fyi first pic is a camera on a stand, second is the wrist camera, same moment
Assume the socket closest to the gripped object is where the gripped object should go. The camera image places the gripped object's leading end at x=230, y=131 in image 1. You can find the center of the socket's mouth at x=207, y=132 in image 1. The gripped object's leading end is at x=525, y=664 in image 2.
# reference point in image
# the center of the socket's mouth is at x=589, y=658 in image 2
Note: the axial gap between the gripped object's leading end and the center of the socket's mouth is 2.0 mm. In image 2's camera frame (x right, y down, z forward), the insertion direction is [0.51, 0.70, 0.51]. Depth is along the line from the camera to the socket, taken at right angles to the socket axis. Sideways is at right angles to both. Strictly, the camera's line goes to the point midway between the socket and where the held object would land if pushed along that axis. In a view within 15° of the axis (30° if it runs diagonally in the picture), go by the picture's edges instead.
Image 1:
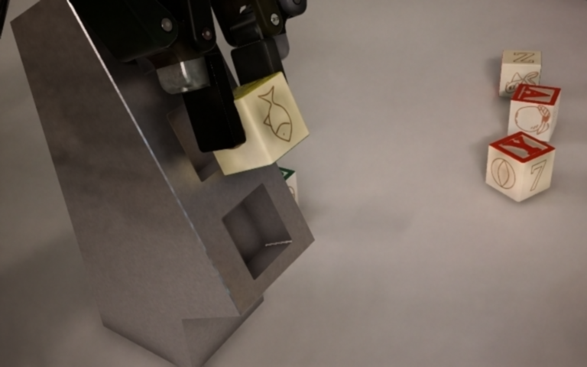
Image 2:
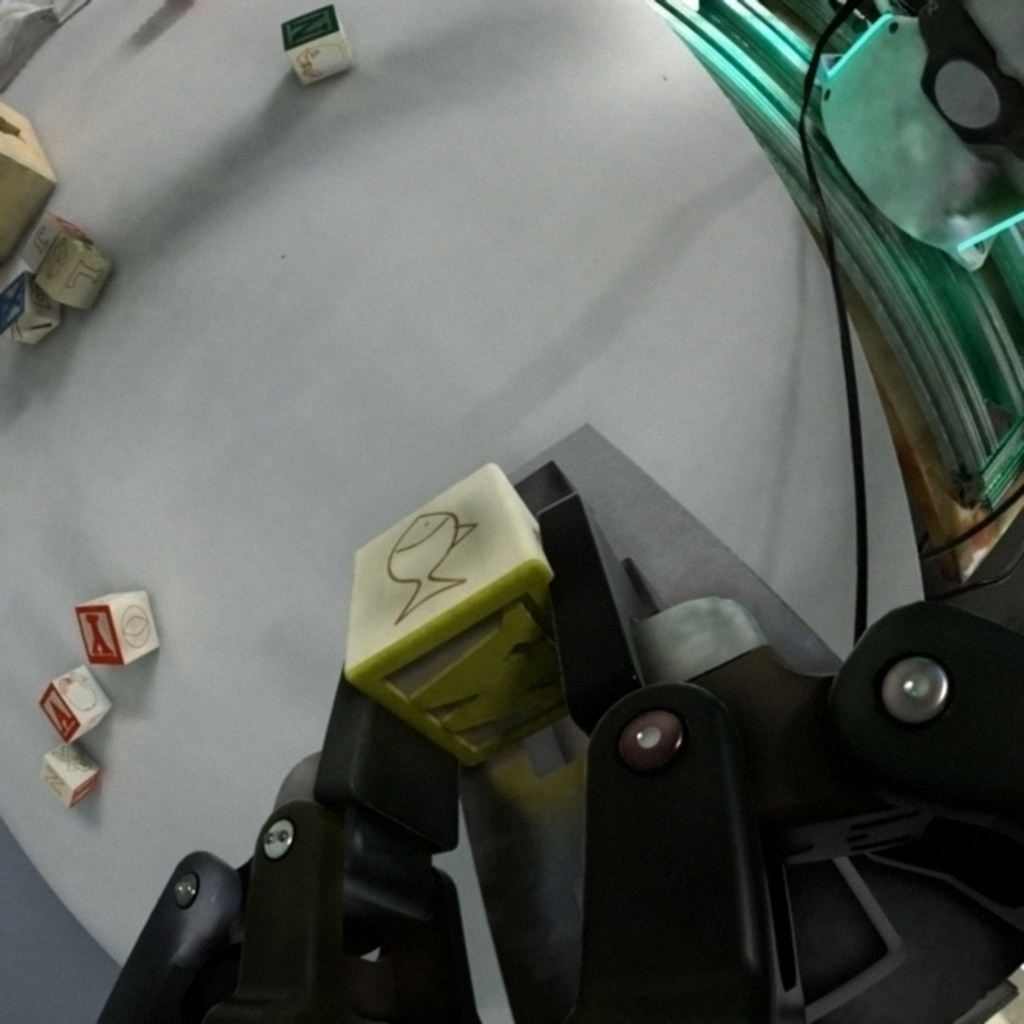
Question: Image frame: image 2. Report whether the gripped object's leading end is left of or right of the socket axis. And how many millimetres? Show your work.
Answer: Leading end at x=525, y=664, socket at x=589, y=658
Gap along the axis ≈ 2.0 mm
Pushed straight in, it lands at x=531, y=670
Its miss has a component of 51.7 px left
Scale that way ≈ 5.72 px/mm
Offset = 51.7 / 5.72 = 9.0 mm
Answer: 9.0 mm left
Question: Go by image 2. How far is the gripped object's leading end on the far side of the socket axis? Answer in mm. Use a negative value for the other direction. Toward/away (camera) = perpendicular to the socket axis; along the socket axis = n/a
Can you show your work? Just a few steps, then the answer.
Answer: Image 2: leading end at x=525, y=664, socket at x=589, y=658
Image 1: leading end at x=230, y=131, socket at x=207, y=132
Let g be the gap along the axis, d the offset away from image 2's camera, and s the offset to the right in image 2
s ≈ -9.0 mm
In image 2 it looks 6.1 mm out along the axis: 0.65 g + 0.76 d + 0.06 s = 6.1
In image 1 it looks 2.5 mm across the axis (down is positive): 0.91 d + 0.43 s = 2.5
Solving: g = 2.0 mm, d = 7.0 mm
Answer: 7.0
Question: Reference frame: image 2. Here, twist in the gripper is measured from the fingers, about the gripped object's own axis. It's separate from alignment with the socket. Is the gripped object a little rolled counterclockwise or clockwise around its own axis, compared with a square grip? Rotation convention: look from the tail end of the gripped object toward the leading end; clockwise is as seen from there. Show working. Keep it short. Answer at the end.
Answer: Across its leading end, its midline runs from x=456, y=702 to x=598, y=622
Square in the fingers, that would run from x=455, y=693 to x=601, y=630
So it's rolled about 8° counterclockwise
Answer: Counterclockwise
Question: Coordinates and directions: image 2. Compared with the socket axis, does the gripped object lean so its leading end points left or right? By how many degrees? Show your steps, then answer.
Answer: Leading end at x=525, y=664
20 mm back along its center line: x=463, y=595
If it were straight, that would be at x=461, y=597
The difference has a component of 2.6 px right
At about 6.49 px/mm, that's 2.6 / 6.49 = 0.4 mm
Its tail end leans asin(0.4 / 20) = 1° that way, so its leading end points left
Answer: 1° left
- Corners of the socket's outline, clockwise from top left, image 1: x=164, y=114, x=212, y=84, x=245, y=149, x=201, y=182
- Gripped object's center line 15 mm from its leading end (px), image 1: x=253, y=124
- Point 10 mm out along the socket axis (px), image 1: x=222, y=127
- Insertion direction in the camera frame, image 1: [-0.72, 0.16, 0.67]
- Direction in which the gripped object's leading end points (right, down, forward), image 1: [-0.72, 0.14, 0.68]
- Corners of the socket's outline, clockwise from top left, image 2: x=492, y=643, x=629, y=556, x=717, y=672, x=536, y=780
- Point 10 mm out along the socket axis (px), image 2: x=563, y=625
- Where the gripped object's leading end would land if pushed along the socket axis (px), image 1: x=227, y=132
